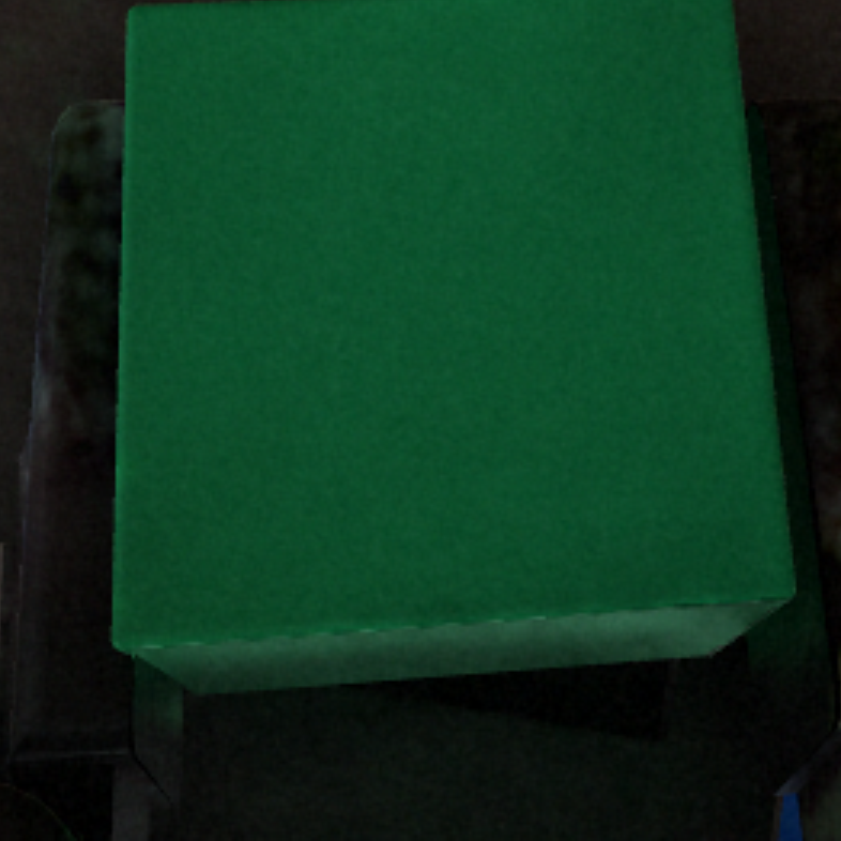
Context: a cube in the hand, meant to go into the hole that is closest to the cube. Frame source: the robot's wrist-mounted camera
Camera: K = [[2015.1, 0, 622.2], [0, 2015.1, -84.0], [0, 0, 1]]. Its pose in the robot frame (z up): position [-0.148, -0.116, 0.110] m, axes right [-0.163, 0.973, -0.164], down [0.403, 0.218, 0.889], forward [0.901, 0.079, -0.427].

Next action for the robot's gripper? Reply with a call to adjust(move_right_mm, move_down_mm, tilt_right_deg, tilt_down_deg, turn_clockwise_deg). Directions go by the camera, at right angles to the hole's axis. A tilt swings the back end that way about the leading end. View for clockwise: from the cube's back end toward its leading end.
adjust(-0.3, -0.1, -1, 0, 14)
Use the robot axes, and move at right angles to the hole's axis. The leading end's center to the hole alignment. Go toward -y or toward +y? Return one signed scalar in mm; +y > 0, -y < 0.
-0.3
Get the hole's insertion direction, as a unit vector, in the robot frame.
[0.99, 0.10, 0.00]
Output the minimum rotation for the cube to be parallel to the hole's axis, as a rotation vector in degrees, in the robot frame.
[0, 0, 1]
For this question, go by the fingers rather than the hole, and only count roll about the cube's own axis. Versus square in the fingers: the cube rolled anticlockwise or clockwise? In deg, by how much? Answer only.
Anticlockwise, 1°
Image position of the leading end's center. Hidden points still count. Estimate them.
x=447, y=410
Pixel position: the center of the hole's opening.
x=443, y=411
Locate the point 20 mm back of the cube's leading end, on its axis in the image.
x=446, y=348
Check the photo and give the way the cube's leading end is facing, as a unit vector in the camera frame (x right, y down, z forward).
[-0.08, 0.42, 0.91]
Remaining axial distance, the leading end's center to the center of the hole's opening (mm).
Unclear when looking along the axis: probably 0 to 9 mm. A look from the side would settle it.
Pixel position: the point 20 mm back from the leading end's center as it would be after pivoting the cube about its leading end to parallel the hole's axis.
x=441, y=345
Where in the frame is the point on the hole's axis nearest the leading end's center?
x=443, y=409
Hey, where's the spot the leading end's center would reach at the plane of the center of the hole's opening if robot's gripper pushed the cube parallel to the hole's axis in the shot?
x=447, y=412
